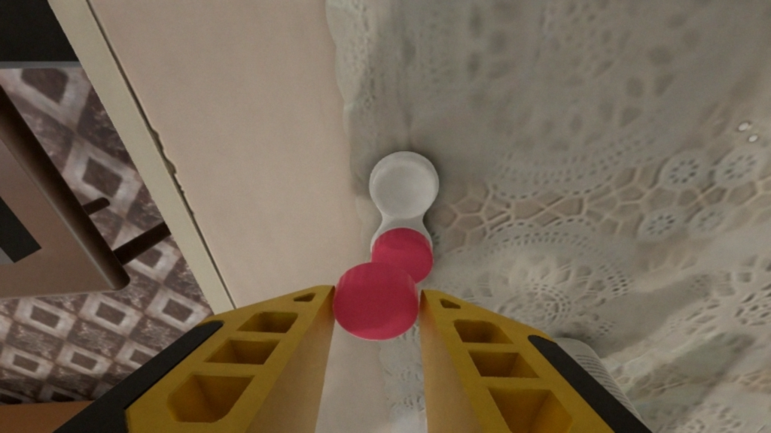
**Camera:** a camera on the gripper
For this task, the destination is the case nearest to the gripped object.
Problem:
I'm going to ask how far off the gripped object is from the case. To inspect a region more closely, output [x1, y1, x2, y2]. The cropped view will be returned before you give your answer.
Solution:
[200, 100, 490, 390]
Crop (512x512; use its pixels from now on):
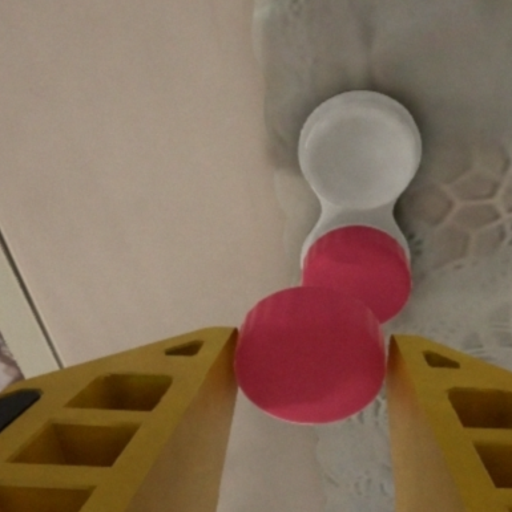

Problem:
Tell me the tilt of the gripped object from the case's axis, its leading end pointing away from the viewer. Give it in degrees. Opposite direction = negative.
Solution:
0

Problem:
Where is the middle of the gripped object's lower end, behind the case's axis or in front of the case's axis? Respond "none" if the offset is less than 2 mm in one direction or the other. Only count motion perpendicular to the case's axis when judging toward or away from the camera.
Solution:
behind

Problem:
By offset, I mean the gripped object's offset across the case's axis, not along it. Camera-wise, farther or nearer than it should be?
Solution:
Farther

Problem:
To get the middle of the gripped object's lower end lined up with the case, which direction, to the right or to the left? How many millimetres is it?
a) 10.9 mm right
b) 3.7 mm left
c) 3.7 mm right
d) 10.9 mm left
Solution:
a

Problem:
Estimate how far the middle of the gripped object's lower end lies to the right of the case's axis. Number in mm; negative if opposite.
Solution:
-10.9

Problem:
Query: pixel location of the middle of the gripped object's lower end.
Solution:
(311,343)

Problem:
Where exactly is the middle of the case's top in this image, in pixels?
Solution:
(360,162)

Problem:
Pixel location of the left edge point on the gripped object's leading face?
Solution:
(239,343)

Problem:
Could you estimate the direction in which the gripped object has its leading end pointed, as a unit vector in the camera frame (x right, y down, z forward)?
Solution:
[0.02, -0.47, 0.88]

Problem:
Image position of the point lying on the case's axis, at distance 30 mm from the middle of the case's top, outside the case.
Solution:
(367,227)

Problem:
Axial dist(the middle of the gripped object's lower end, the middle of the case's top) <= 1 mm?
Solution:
no

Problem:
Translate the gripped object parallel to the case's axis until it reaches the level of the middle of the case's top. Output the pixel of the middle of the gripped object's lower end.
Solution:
(317,247)

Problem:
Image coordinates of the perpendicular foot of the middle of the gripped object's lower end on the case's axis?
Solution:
(369,241)

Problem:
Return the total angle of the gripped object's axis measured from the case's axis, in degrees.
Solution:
0
